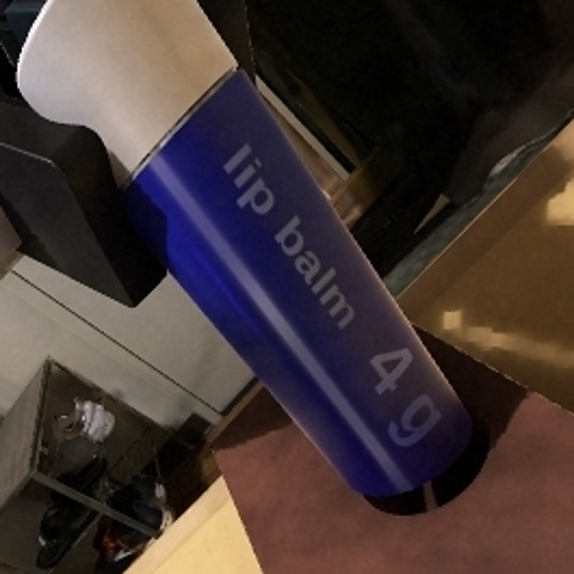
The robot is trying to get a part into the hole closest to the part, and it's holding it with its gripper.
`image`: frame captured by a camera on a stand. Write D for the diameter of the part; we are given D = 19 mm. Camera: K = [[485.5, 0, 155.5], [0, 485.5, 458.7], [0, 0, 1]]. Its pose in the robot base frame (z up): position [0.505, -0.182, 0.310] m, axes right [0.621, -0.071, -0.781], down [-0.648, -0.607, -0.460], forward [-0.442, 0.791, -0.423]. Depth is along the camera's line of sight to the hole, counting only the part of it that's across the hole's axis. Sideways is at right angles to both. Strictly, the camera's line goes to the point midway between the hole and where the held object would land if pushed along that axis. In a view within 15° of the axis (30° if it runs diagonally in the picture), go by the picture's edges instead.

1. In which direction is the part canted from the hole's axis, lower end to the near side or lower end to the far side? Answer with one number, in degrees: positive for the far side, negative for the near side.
-8.9
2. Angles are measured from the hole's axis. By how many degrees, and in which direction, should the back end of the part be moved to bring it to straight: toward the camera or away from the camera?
8.9°, toward the camera
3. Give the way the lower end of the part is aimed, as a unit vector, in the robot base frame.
[-0.16, -0.18, -0.97]
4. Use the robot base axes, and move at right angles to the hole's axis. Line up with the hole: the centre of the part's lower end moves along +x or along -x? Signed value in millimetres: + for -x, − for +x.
-1
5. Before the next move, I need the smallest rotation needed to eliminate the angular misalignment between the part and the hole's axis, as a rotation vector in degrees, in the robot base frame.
[10, -9, 0]
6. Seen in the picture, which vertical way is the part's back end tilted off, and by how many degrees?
Up, 10.5°
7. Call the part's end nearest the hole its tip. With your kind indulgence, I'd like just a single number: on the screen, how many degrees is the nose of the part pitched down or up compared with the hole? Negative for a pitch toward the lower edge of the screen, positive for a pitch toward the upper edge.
-10.5°
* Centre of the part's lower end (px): (403, 448)
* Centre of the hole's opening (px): (416, 454)
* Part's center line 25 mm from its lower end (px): (309, 322)
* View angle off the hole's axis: 42.4 degrees
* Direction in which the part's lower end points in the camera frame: [0.67, 0.66, 0.34]
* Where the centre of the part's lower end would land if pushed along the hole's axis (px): (414, 457)
